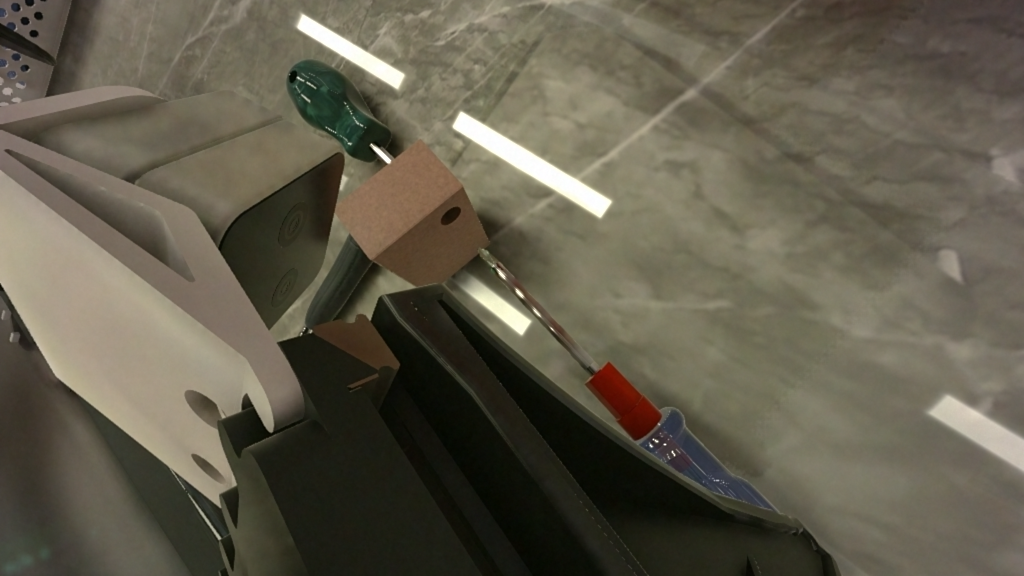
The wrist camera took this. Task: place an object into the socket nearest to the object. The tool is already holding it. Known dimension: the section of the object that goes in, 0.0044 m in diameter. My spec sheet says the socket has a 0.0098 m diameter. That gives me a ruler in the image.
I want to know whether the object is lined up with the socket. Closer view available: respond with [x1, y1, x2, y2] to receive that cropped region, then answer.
[400, 190, 550, 340]
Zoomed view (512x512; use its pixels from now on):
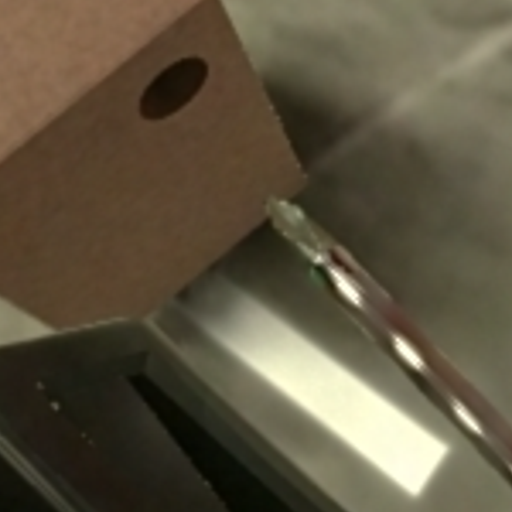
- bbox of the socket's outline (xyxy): [138, 56, 208, 120]

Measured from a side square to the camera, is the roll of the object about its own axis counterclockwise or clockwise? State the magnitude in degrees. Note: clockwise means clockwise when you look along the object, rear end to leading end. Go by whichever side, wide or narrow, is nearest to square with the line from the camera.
Hard to tell from this view: probably between 24° clockwise and 15° counterclockwise. I'd look again from closer, or from another side.
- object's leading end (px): (267, 199)
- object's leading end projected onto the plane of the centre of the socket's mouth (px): (163, 80)
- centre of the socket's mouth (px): (173, 89)
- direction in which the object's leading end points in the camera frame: [-0.66, -0.70, 0.27]

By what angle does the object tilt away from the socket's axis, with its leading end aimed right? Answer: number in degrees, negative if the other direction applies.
-2

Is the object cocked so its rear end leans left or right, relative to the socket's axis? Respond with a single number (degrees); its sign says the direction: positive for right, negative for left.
2

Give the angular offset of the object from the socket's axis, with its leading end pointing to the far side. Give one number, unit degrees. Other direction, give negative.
2

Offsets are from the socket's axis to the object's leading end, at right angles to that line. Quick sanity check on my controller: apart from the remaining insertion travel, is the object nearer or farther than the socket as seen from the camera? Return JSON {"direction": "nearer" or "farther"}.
{"direction": "nearer"}

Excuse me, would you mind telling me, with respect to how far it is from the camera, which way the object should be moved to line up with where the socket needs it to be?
Farther from the camera

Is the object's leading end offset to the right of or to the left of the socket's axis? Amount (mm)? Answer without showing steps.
0 mm
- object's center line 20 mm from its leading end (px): (390, 328)
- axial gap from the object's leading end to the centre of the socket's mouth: 19 mm
